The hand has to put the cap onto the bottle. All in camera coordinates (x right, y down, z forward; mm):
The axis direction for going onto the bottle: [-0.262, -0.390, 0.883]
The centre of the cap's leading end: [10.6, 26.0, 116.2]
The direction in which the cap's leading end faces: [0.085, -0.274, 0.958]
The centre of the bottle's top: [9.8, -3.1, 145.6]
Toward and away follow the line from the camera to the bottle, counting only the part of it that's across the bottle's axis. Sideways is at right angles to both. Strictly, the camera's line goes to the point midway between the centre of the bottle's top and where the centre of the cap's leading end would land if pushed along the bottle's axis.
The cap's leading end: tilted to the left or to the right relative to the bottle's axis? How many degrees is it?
right, 12 degrees
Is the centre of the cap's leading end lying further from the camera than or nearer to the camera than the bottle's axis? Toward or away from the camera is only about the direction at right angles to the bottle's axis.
further
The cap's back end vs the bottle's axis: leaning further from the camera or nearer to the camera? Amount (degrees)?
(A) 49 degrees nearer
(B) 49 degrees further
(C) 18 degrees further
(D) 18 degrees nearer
D
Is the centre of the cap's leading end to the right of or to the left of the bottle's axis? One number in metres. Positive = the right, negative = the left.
-0.0158
